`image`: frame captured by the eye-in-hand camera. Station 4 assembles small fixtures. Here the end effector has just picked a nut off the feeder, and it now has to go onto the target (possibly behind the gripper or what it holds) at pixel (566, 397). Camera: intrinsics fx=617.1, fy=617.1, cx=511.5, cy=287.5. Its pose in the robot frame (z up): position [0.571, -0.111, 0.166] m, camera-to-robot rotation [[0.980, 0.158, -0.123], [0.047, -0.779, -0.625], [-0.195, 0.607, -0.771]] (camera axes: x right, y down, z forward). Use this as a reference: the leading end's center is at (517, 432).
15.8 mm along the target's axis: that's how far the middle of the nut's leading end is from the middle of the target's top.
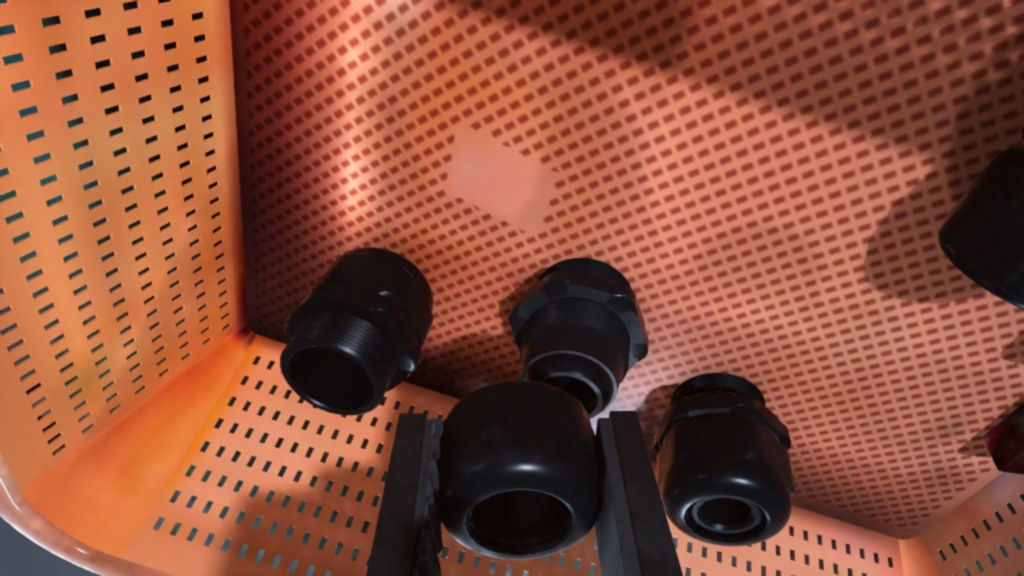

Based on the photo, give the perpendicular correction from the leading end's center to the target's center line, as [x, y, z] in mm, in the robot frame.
[11.0, -1.2, 0.0]

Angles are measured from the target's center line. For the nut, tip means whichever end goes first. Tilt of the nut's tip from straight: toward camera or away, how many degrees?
Away, 4°

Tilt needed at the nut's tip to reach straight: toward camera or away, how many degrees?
Toward, 4°

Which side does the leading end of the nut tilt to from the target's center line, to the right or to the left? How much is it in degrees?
12° left

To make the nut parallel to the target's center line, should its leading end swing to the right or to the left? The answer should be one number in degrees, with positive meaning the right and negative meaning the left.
+12

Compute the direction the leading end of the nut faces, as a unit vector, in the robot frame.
[-0.21, -0.06, -0.98]

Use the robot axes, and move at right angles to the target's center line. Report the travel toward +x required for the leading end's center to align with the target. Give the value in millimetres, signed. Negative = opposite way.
+11.0

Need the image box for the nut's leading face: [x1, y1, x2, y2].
[443, 378, 590, 479]

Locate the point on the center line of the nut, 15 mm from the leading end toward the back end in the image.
(519, 480)

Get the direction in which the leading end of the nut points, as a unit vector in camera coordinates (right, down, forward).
[-0.02, -0.58, 0.81]

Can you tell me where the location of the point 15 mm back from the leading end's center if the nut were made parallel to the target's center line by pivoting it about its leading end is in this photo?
(505, 481)

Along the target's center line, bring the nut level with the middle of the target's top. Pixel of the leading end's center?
(528, 387)
